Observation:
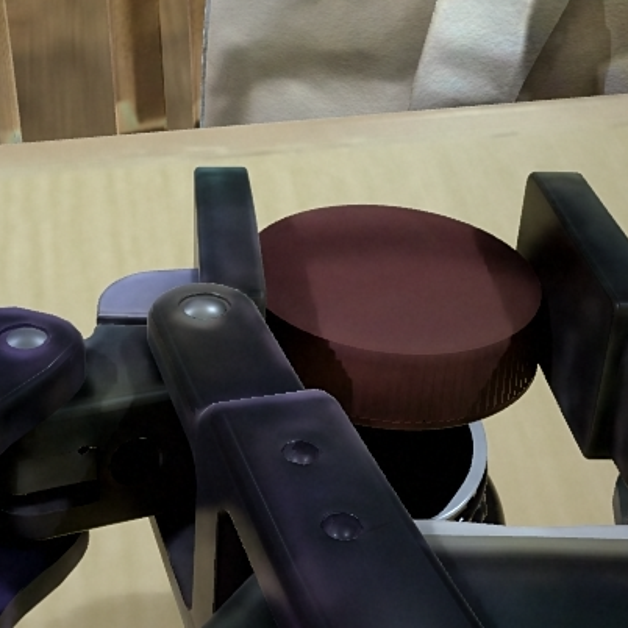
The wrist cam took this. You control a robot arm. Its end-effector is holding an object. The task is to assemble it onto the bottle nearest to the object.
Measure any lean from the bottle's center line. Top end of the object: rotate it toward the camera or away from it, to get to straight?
Toward

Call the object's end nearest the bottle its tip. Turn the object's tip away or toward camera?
away

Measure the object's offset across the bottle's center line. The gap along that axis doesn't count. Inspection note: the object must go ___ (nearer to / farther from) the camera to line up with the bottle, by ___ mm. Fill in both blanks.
Farther from, 2.9 mm

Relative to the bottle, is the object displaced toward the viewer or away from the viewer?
Toward the viewer
